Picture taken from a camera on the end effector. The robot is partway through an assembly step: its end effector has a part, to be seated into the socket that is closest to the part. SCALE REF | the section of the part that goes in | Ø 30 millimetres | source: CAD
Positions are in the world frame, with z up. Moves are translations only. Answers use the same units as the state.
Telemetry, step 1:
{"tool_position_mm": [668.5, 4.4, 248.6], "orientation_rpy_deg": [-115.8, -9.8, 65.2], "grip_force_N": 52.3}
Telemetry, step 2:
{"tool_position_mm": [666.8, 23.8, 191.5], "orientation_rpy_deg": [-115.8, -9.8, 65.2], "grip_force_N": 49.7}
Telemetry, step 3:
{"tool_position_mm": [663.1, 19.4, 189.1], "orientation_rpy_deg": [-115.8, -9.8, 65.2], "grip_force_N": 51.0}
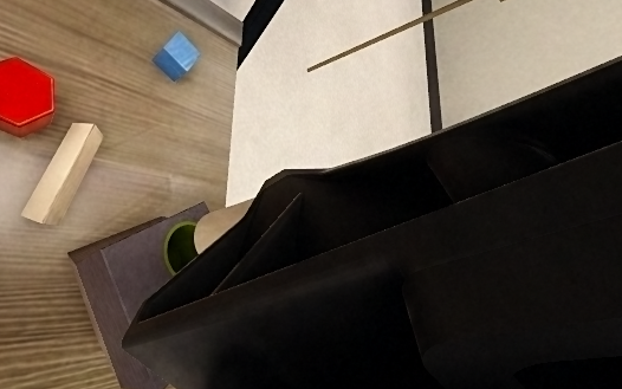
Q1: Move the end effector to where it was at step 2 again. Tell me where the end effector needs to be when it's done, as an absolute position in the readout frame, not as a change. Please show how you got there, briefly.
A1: Now at [663.1, 19.4, 189.1]
Move by [3.7, 4.4, 2.4]
x: 663.1 + 3.7 = 666.8
y: 19.4 + 4.4 = 23.8
z: 189.1 + 2.4 = 191.5
Final answer: [666.8, 23.8, 191.5]
